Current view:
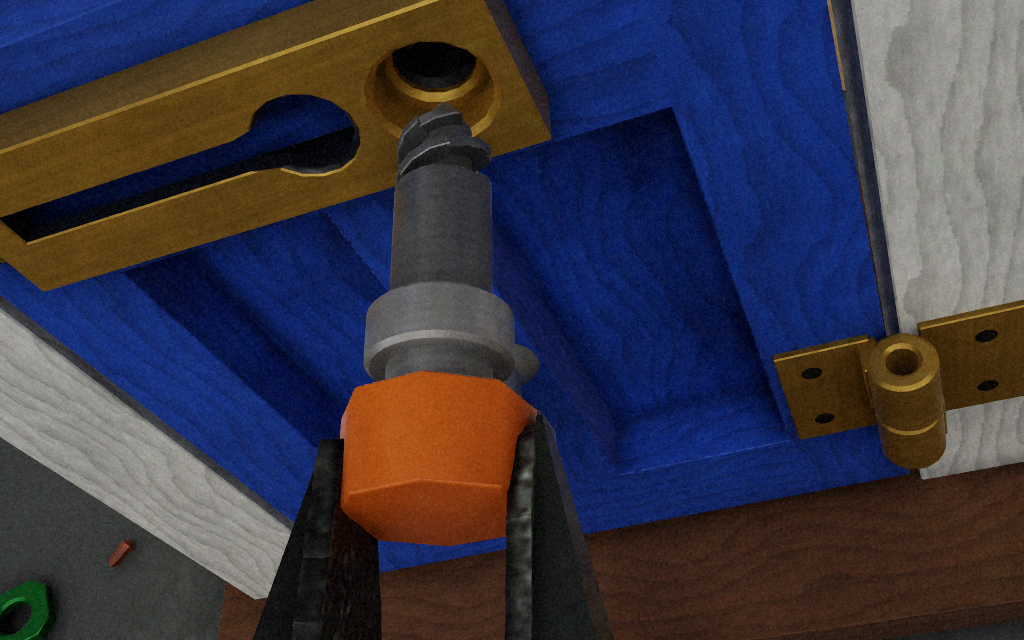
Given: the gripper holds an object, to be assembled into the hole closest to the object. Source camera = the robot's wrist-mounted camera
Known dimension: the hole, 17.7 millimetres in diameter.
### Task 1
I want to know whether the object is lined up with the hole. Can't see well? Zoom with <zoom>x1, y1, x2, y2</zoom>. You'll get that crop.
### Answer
<zoom>200, 0, 750, 550</zoom>
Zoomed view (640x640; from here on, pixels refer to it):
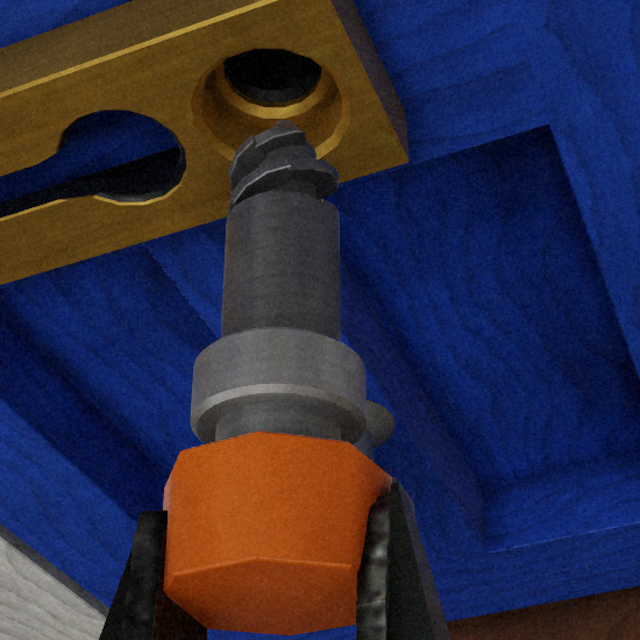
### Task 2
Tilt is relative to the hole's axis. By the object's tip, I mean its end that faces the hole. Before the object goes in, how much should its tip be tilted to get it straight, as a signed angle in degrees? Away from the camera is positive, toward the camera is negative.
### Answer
+7.8°
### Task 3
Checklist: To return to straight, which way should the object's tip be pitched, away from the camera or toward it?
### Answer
The tip should be pitched 7.8° away from the camera.
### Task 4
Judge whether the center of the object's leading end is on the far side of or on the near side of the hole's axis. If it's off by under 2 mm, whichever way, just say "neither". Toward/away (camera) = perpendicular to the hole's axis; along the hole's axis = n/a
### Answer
Near side
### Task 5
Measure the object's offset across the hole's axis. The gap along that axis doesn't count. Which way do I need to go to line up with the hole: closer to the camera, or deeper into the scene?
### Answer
Deeper into the scene.
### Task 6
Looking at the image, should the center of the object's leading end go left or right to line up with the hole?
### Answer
Left
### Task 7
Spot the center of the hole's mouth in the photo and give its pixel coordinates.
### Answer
(271, 109)
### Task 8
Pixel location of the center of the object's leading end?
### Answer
(285, 124)
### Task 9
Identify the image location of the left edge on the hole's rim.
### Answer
(198, 106)
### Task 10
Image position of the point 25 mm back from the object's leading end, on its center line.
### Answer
(281, 314)
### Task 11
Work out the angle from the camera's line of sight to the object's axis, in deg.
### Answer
49.4
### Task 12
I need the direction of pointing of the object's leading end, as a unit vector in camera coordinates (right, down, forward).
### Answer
[-0.01, -0.87, 0.48]
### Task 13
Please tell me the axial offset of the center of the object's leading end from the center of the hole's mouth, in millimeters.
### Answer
13
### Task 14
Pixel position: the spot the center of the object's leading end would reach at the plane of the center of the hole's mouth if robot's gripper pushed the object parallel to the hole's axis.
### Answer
(287, 48)
